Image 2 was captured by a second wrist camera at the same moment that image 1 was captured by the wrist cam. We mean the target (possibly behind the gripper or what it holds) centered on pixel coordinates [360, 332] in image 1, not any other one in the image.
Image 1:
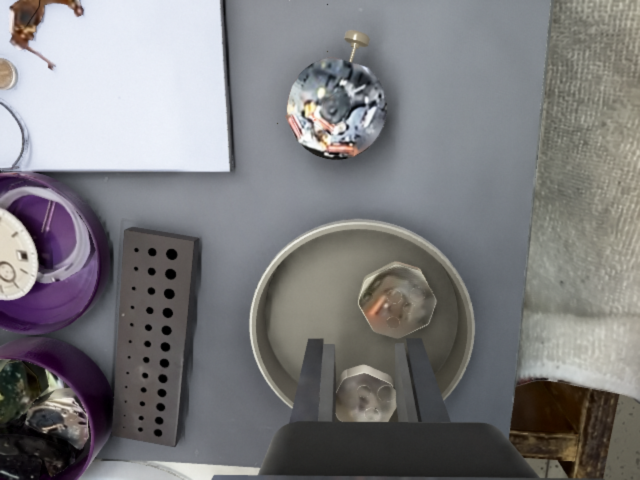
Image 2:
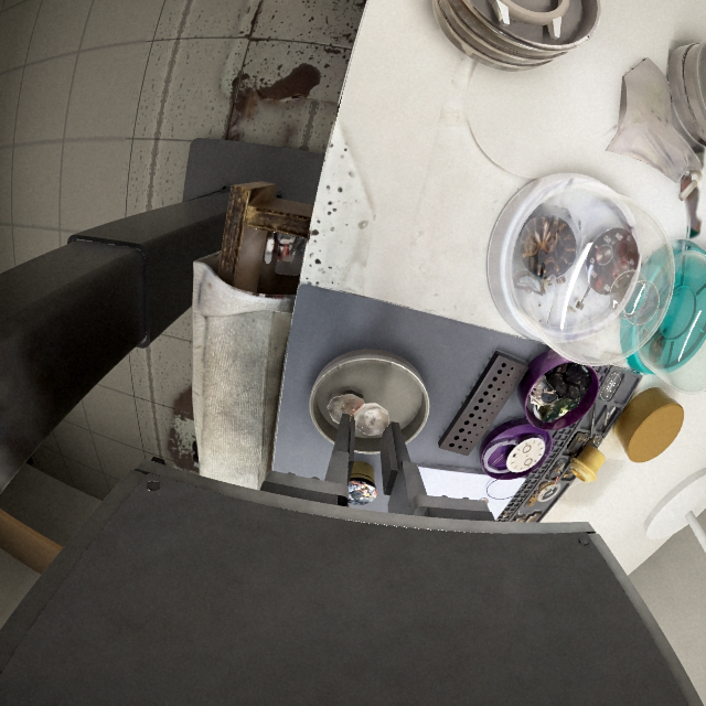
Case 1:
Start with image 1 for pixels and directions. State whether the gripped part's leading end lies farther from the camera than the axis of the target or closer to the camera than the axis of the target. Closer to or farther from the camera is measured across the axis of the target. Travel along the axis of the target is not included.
Farther

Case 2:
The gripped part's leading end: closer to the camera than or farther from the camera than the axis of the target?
Farther

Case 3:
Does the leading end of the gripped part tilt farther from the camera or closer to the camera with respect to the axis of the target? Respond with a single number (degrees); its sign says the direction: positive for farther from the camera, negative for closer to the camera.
-4

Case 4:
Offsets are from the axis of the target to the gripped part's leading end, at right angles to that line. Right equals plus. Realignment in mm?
-1 mm
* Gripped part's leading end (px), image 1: (364, 393)
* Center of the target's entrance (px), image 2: (369, 411)
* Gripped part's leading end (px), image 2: (371, 417)
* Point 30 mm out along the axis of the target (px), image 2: (369, 447)
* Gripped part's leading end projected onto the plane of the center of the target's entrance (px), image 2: (371, 396)
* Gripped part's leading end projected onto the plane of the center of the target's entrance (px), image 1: (363, 363)
